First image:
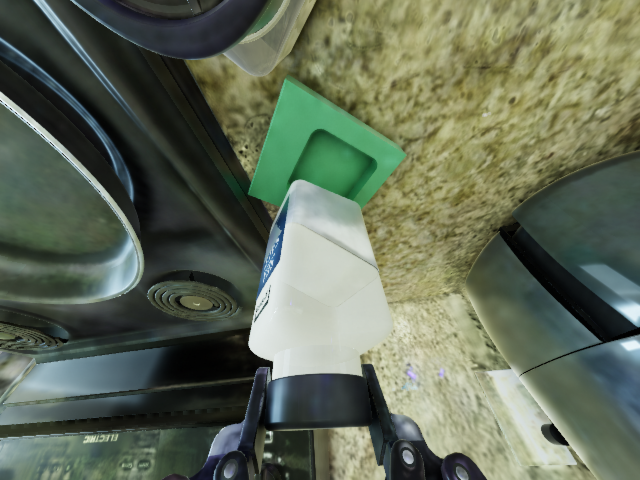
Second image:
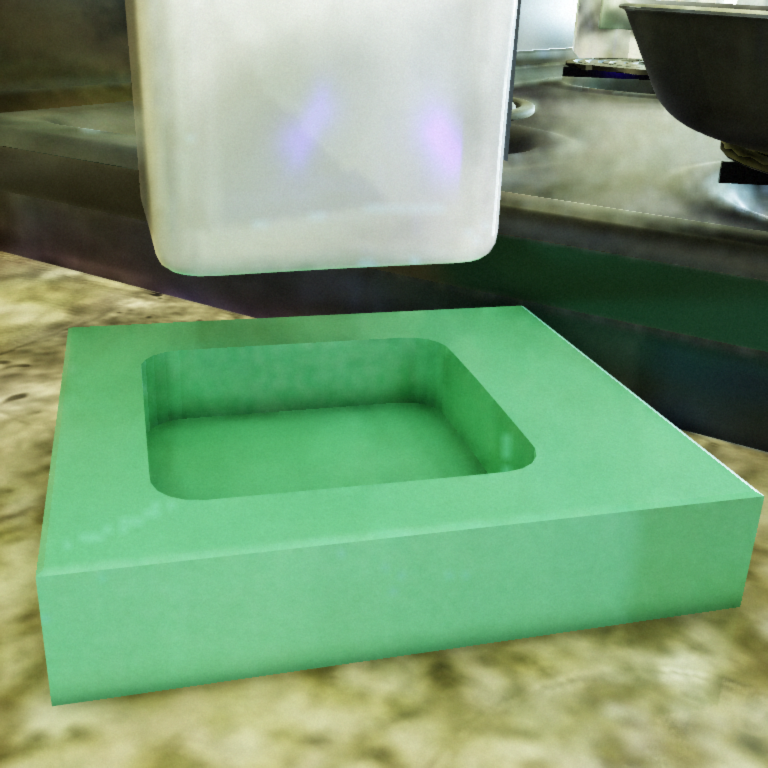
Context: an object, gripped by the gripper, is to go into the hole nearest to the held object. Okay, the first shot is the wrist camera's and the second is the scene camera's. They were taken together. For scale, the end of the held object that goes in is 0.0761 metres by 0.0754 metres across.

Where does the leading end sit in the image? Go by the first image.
[314, 216]
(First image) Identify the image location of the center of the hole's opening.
[330, 177]
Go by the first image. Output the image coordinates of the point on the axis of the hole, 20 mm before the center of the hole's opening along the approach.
[331, 187]
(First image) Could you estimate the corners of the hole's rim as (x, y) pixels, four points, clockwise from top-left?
[314, 123], [381, 162], [341, 215], [283, 191]
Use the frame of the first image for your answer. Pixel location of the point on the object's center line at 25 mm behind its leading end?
[314, 233]
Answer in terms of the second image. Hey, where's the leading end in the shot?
[307, 233]
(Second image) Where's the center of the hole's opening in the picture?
[324, 402]
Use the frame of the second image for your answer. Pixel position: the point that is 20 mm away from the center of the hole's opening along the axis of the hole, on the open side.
[325, 317]
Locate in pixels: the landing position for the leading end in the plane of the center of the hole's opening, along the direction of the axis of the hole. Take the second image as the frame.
[306, 348]
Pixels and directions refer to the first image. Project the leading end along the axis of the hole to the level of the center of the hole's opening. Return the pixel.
[313, 200]
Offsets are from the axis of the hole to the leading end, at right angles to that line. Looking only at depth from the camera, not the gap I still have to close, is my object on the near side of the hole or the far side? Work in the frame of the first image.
It's on the far side.
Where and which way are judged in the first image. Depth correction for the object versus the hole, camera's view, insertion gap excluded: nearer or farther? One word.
nearer
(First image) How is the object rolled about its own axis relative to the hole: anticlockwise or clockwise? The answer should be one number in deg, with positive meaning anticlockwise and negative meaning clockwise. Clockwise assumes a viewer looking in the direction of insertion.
1
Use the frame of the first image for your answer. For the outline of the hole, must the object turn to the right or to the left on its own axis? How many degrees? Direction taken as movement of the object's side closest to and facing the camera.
Right, 1 deg
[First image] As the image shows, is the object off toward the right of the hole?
No
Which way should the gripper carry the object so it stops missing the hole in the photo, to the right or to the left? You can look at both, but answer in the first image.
It should carry it to the right.
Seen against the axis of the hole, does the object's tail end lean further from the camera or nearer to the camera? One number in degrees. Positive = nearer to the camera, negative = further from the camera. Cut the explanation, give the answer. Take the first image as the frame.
-1
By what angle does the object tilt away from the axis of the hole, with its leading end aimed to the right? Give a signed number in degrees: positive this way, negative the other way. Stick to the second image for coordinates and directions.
1
